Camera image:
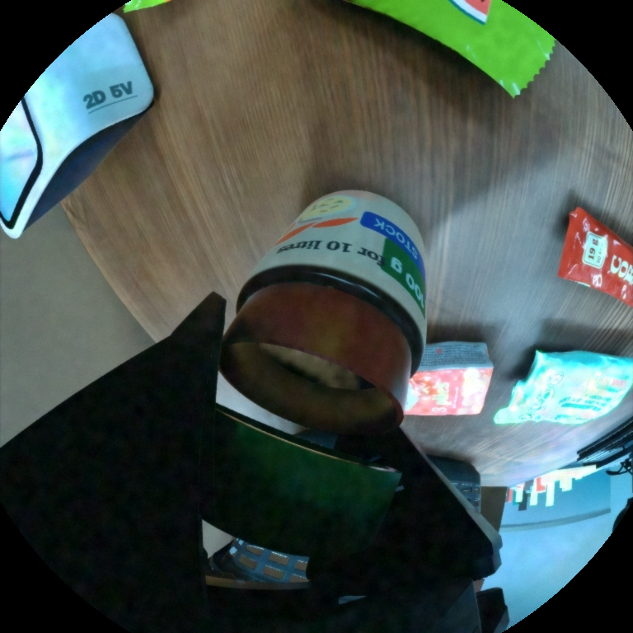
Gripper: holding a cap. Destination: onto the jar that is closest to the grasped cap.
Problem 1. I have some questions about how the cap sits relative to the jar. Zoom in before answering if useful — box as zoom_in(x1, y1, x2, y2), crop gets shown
zoom_in(190, 220, 560, 590)
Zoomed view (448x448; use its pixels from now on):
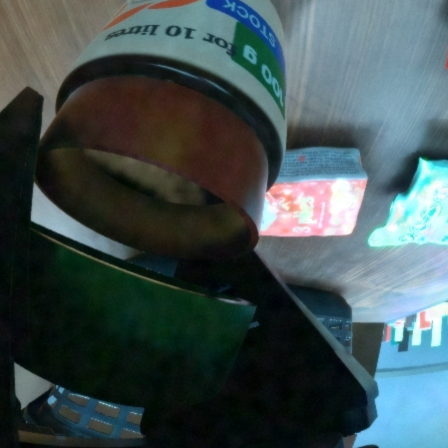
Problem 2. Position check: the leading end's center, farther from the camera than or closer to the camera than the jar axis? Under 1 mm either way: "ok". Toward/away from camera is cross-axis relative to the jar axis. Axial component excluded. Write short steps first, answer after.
Leading end at (118, 260), jar at (136, 218)
Gap along the axis ≈ 11.0 mm
Pushed straight on, it lands at (133, 221)
Its miss has a component of 3.7 px farther from the camera
Scale that way ≈ 1.29 px/mm
Offset = 3.7 / 1.29 = 2.9 mm
Answer: Farther
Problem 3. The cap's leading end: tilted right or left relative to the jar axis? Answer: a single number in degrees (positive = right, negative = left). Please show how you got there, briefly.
Leading end at (118, 260)
20 mm back along its center line: (89, 333)
If it were straight, that would be at (88, 336)
The difference has a component of 0.4 px left
At about 4.36 px/mm, that's 0.4 / 4.36 = 0.1 mm
Its rear end leans asin(0.1 / 20) = 0° that way
Answer: 0
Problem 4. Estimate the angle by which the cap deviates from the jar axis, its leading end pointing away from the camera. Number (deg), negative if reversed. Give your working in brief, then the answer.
If it were straight, the cap would be seen about 79° from end-on
It's seen about 92° from end-on
Its rear end leans 92 - 79 = 13° farther from the camera, so its leading end points closer to the camera
Answer: -13
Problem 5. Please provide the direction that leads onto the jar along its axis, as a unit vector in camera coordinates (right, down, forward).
[0.31, -0.72, 0.62]
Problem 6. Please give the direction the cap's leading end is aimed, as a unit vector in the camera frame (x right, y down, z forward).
[0.34, -0.83, 0.43]
